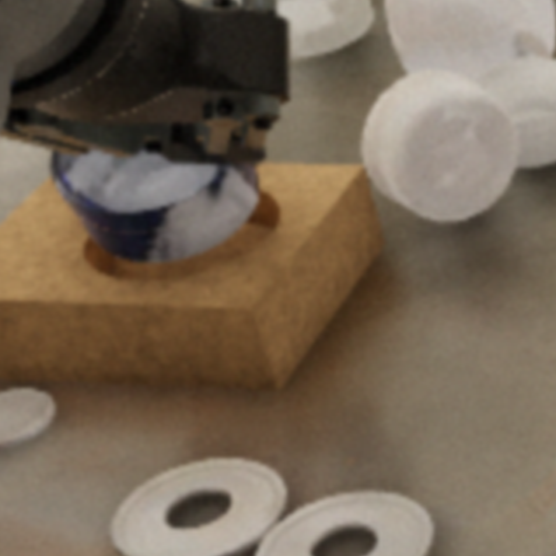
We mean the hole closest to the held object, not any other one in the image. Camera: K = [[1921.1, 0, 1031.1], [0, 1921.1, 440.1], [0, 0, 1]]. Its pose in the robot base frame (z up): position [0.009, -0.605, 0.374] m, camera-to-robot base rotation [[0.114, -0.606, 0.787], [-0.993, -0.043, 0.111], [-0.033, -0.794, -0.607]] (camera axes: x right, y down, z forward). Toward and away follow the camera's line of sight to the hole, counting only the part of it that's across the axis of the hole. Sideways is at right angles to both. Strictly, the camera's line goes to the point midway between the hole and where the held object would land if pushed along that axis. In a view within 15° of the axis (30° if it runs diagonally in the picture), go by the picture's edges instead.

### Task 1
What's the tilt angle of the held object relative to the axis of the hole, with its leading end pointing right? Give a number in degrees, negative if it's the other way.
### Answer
5

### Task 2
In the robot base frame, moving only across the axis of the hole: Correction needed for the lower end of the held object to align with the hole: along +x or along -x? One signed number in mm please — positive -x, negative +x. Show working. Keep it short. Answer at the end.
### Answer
Move right ≈ -0.2 mm, along [0.57, -0.82, 0.00]
Move farther from the camera ≈ -3.0 mm, along [0.82, 0.57, 0.00]
x: -0.2 × 0.57 + -3.0 × 0.82 = -2.6 mm
Answer: 2.6

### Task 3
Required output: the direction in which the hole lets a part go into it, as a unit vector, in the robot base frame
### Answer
[0.00, 0.00, -1.00]

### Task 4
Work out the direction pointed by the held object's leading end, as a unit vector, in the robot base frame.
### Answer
[0.27, 0.08, -0.96]

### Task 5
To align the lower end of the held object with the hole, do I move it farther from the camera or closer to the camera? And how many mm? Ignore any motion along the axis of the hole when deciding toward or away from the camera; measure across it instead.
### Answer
Hard to tell from this view: probably between 8.0 mm closer and 4.0 mm farther. I'd look again from closer, or from another side.

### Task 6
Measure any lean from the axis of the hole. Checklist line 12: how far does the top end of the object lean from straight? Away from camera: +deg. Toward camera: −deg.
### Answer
-16°

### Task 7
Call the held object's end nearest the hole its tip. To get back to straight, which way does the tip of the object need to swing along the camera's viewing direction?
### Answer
Toward the camera
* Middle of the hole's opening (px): (183, 230)
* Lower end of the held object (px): (174, 203)
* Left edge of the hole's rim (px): (83, 255)
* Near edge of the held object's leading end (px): (196, 258)
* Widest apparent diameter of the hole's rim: 202 px
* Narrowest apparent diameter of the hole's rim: 88 px
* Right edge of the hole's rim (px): (279, 205)
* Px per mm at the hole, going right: 3.1
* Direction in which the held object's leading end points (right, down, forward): [-0.02, 0.59, 0.81]
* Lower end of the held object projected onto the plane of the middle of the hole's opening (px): (182, 226)
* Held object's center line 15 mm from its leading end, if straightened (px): (161, 165)
